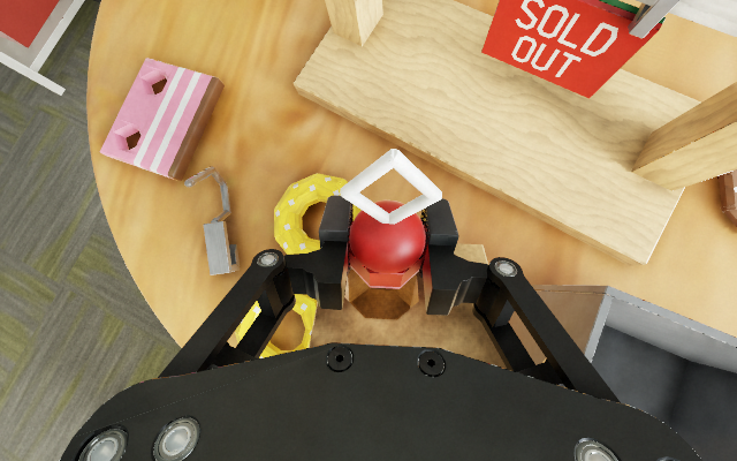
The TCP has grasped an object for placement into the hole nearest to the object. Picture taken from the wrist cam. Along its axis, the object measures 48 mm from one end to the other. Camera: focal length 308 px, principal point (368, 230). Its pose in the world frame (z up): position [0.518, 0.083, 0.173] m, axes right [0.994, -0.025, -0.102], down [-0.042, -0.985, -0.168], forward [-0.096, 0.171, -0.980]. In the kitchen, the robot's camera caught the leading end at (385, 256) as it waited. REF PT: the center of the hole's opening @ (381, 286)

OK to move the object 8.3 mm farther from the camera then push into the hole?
Not yet. That move goes the wrong way. Swing the object's tail end 16° farther from the camera, pivoting on its leading end. Shift the object 8.3 mm closer to the camera. Then push it straight in.
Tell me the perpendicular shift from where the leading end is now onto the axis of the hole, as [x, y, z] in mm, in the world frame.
[-0.9, -6.7, 4.8]
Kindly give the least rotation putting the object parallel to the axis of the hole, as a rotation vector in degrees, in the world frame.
[-16, 2, 1]
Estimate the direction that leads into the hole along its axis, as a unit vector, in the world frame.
[-0.12, -0.57, -0.82]
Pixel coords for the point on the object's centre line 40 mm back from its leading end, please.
(391, 179)
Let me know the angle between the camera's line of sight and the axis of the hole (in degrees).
34°
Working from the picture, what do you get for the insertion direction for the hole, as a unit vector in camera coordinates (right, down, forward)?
[-0.02, 0.70, 0.72]
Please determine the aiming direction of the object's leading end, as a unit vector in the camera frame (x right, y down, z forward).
[0.02, 0.48, 0.88]
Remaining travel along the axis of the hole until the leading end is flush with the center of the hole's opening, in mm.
5.2 mm
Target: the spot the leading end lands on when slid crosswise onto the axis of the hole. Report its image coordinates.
(382, 276)
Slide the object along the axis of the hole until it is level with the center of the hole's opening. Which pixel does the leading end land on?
(384, 265)
